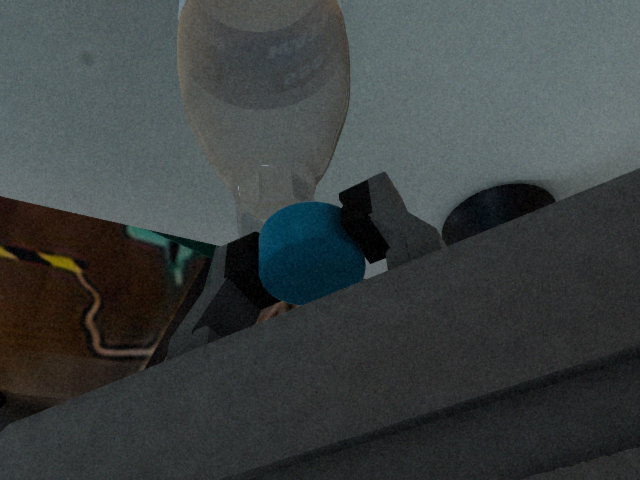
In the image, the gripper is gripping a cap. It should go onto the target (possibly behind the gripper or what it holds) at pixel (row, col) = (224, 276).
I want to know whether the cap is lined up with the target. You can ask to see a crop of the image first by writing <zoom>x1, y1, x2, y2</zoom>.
<zoom>220, 100, 450, 330</zoom>
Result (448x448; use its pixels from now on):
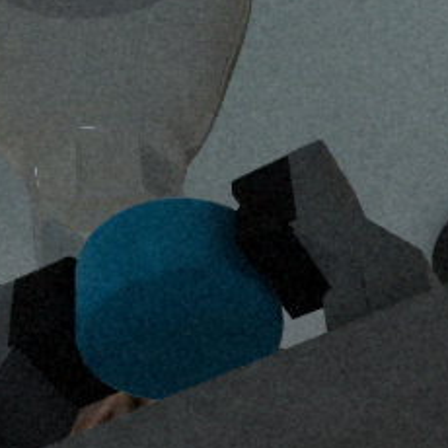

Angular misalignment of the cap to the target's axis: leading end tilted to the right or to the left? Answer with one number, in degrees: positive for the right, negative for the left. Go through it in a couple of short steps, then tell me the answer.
Leading end at [175, 267]
10 mm back along its center line: [178, 314]
If it were straight, that would be at [181, 317]
The difference has a component of 2.1 px to the left
At about 6.65 px/mm, that's 2.1 / 6.65 = 0.3 mm
Its tail end leans asin(0.3 / 10) = 2° that way, so its leading end points to the right
Answer: 2

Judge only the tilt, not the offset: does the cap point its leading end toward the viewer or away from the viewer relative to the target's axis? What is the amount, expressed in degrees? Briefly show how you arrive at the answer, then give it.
If it were straight, the cap would be seen about 50° from end-on
It's seen about 46° from end-on
Its tail end leans 50 - 46 = 4° toward the viewer, so its leading end points away from the viewer
Answer: 4 degrees away
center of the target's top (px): [110, 242]
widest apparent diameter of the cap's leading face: 198 px
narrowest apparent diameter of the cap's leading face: 137 px
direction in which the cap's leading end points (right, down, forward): [-0.07, -0.72, 0.69]
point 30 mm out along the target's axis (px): [122, 401]
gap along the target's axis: 5.0 mm
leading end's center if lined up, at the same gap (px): [112, 266]
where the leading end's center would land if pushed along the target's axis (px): [172, 243]
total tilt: 5 degrees
